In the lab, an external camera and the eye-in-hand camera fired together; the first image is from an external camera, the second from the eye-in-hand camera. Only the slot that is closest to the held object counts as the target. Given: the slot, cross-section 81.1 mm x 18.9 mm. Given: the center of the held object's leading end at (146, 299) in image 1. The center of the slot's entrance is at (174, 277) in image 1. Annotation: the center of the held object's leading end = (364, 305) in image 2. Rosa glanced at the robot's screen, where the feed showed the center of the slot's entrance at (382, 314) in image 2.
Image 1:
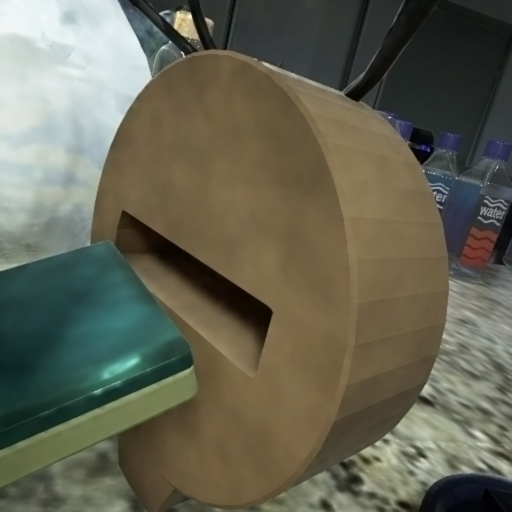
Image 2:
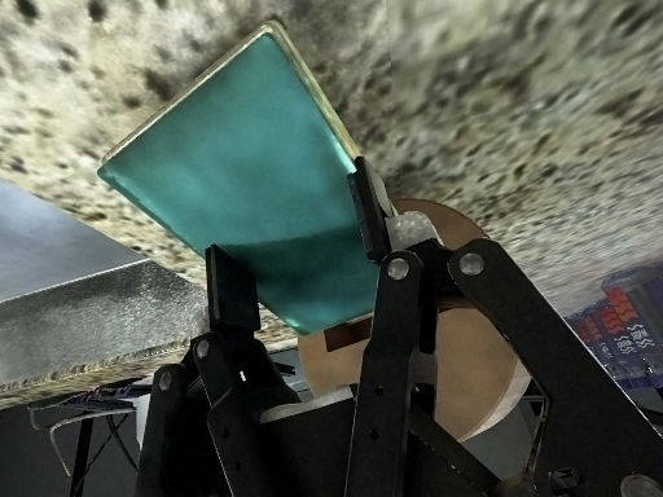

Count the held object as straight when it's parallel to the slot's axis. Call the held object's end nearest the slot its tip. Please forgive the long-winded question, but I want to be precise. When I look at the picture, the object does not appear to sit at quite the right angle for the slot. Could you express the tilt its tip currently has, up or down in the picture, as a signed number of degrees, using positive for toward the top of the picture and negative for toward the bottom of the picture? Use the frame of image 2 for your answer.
-24°
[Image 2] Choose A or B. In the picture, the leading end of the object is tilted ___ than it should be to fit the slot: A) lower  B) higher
A
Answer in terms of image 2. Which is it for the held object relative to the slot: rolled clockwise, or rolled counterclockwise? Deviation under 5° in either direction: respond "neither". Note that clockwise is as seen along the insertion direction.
neither
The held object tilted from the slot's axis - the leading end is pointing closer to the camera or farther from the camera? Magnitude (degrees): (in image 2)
2° closer
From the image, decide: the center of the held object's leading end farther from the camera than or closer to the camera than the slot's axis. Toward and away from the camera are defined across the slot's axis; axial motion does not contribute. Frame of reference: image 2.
Farther
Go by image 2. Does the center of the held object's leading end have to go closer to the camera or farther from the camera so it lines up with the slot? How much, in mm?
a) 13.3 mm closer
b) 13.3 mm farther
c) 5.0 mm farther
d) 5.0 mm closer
d
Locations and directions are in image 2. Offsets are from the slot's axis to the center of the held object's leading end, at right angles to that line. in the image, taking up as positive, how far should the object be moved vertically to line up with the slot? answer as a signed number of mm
-2.6 mm
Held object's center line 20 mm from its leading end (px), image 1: (72, 325)
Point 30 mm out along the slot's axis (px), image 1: (70, 283)
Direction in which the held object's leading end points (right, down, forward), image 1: [0.86, -0.30, 0.41]
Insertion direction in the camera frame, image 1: [0.74, -0.01, 0.68]
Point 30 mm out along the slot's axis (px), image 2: (346, 307)
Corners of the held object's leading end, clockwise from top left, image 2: (305, 317), (431, 268), (437, 289), (303, 338)
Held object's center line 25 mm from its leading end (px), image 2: (338, 277)
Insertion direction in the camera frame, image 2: [0.64, 0.25, 0.72]
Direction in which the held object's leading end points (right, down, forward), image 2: [0.54, 0.61, 0.57]
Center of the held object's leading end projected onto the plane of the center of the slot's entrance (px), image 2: (374, 307)
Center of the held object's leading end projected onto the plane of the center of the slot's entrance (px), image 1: (177, 296)
